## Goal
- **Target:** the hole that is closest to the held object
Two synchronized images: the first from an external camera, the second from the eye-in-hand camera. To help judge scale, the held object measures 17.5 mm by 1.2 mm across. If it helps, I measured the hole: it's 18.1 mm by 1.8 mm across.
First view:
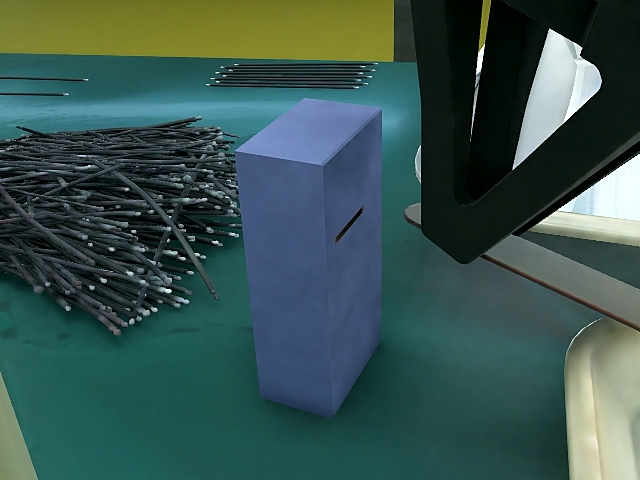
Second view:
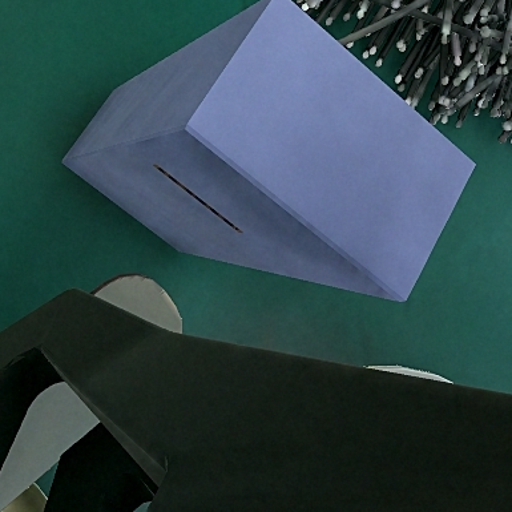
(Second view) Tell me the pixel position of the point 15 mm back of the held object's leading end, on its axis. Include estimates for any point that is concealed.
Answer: [91, 362]
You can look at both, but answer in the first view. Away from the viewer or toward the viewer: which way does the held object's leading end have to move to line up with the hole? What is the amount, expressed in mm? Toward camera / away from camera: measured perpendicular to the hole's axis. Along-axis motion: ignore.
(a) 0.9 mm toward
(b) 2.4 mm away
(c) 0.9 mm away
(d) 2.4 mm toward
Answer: b
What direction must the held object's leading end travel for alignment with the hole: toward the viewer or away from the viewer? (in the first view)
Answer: away
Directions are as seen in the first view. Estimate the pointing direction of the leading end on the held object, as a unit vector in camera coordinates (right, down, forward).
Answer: [-0.75, -0.39, 0.54]
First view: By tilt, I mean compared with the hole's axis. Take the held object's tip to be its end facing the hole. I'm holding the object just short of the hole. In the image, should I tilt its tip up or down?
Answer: Down
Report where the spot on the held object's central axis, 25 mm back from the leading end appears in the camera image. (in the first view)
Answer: [494, 244]
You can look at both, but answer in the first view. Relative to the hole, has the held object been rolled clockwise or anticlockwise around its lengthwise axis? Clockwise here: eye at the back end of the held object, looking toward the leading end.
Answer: clockwise
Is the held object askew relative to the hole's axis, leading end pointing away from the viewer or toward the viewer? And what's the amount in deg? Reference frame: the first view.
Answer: 12° away
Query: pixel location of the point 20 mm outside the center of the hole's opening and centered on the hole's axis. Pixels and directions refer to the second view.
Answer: [134, 298]
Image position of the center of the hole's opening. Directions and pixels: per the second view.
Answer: [198, 199]
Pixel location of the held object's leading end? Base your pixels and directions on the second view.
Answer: [169, 297]
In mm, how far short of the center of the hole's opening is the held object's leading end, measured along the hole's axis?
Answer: 17.1 mm
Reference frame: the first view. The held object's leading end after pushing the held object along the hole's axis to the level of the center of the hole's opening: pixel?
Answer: [351, 196]
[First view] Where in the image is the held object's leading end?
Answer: [411, 206]
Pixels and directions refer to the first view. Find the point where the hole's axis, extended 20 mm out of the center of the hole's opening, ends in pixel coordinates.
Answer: [419, 237]
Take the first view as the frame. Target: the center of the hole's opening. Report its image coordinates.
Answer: [349, 224]
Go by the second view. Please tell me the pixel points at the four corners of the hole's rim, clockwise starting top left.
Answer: [156, 168], [160, 167], [239, 229], [234, 229]
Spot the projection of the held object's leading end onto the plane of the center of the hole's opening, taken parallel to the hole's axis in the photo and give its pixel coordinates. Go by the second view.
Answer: [226, 205]
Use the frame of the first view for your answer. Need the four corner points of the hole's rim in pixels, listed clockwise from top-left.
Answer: [362, 206], [362, 212], [336, 242], [336, 236]
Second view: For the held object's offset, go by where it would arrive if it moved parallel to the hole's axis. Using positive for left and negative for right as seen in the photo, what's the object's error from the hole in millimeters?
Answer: -4.5 mm
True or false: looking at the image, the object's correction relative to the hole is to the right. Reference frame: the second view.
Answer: False
